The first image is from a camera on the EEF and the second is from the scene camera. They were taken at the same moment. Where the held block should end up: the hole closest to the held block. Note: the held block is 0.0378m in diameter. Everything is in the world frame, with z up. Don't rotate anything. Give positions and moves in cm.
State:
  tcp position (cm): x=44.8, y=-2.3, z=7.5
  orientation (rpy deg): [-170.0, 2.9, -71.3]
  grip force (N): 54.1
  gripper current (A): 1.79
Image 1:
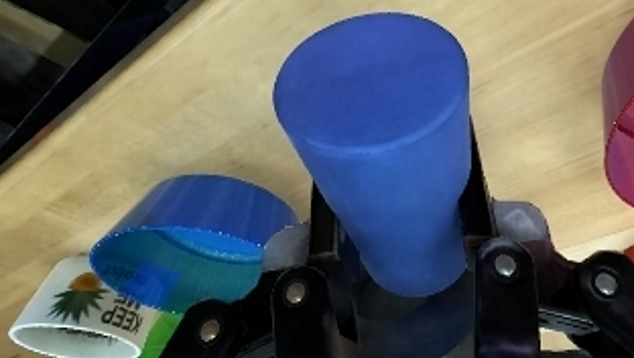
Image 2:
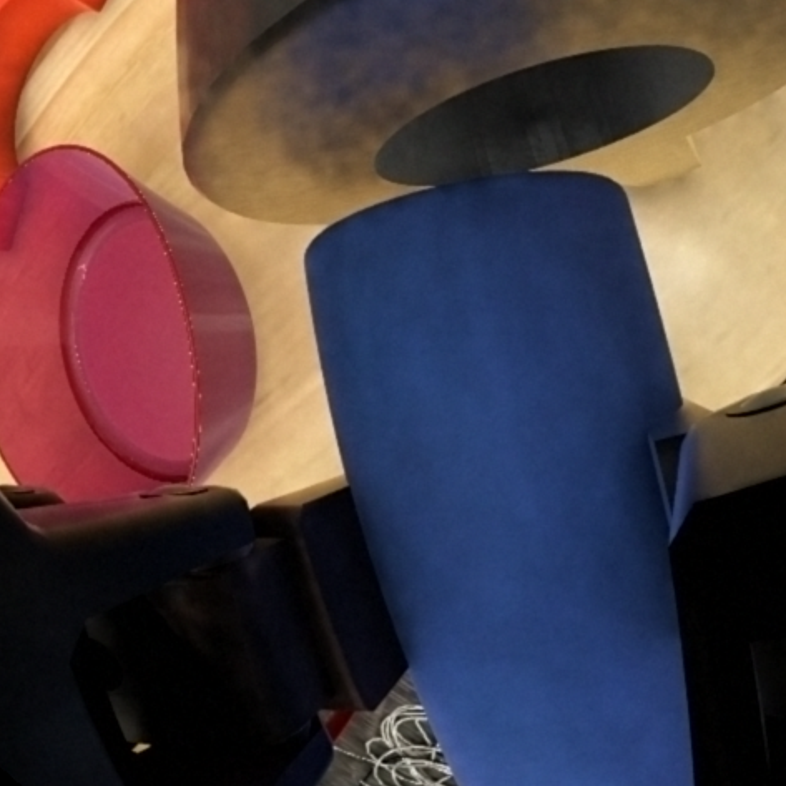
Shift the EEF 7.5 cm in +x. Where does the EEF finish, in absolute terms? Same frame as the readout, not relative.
x=52.3, y=-2.3, z=7.5
